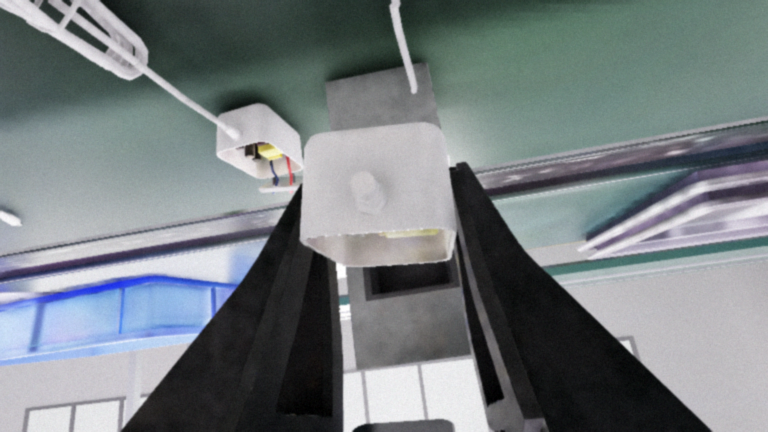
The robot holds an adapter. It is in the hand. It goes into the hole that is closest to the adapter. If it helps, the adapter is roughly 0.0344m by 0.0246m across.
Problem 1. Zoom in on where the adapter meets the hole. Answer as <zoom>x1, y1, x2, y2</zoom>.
<zoom>310, 100, 570, 360</zoom>
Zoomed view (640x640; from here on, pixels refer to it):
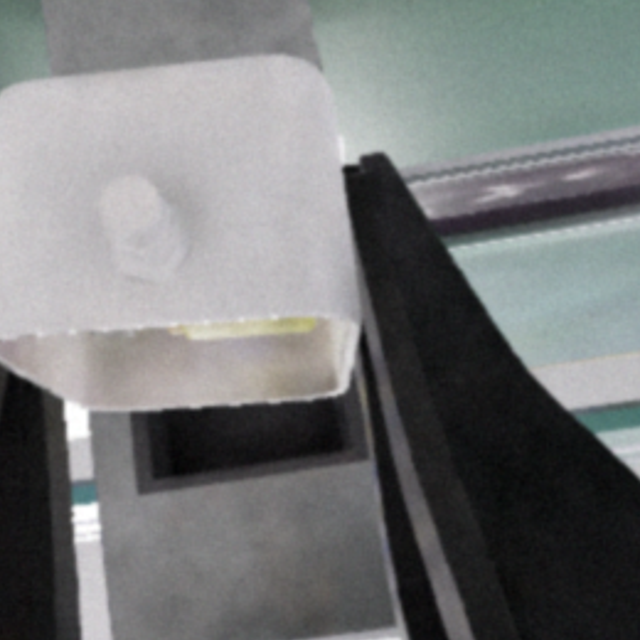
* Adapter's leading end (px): [209, 317]
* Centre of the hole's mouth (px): [240, 392]
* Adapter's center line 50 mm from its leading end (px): [145, 180]
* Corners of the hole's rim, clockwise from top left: [134, 338], [325, 306], [353, 449], [152, 480]
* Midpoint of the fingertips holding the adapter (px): [182, 210]
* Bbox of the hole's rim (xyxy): [134, 306, 353, 480]
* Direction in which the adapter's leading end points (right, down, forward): [0.14, 0.26, 0.96]
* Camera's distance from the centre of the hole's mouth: 17.1 cm
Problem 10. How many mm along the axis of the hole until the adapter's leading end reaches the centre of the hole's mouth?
Hard to tell from nearly end-on: roughly 45 to 63 mm. A side view would settle it.
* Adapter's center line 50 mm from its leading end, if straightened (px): [149, 171]
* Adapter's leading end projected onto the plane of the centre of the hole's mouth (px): [235, 380]
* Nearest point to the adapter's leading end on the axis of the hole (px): [216, 332]
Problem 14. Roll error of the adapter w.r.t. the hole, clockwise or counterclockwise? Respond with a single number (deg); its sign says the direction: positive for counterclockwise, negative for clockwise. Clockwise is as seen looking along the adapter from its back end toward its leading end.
-6
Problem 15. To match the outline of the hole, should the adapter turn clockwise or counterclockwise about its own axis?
Counterclockwise
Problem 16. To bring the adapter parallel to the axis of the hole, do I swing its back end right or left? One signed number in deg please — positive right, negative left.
0
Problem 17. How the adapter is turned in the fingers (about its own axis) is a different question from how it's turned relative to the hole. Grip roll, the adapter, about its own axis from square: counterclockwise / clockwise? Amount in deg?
Clockwise, 3 deg
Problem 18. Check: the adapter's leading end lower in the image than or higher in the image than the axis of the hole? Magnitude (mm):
Higher, 2.2 mm
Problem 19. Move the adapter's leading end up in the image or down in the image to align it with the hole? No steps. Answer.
Down
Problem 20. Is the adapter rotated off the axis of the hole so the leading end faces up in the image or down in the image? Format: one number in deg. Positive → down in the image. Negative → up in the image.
-1
